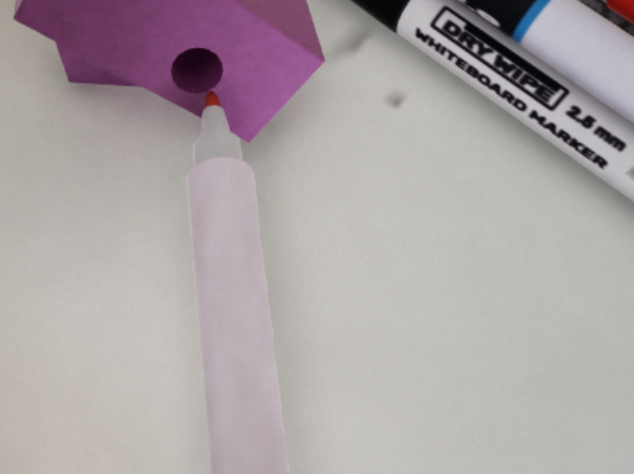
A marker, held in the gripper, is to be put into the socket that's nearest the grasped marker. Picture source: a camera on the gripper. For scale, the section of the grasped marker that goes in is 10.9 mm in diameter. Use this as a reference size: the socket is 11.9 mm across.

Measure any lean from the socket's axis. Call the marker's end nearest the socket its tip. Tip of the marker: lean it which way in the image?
Left
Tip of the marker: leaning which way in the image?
Right
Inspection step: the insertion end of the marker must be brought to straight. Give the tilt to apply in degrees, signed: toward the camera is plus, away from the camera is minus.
-11°
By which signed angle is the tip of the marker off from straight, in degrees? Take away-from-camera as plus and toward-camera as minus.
-11°
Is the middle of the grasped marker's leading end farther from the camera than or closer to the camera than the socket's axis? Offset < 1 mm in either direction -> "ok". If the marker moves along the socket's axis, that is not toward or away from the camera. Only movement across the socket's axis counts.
farther
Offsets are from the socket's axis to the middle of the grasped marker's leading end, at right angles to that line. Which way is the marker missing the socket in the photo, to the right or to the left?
It's missing it to the right.
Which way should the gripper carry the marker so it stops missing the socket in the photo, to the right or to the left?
It should carry it to the left.
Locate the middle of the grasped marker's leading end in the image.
(211, 91)
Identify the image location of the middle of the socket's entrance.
(197, 71)
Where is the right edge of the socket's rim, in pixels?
(223, 67)
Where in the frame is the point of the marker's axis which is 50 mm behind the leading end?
(230, 285)
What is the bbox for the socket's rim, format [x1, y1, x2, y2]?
[171, 48, 222, 93]
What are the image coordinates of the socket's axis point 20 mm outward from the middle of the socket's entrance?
(205, 129)
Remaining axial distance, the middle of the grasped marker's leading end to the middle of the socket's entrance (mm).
3 mm
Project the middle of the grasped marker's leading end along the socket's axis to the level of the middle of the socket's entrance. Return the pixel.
(210, 84)
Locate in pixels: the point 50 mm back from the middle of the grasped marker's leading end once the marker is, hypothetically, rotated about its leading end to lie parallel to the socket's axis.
(237, 259)
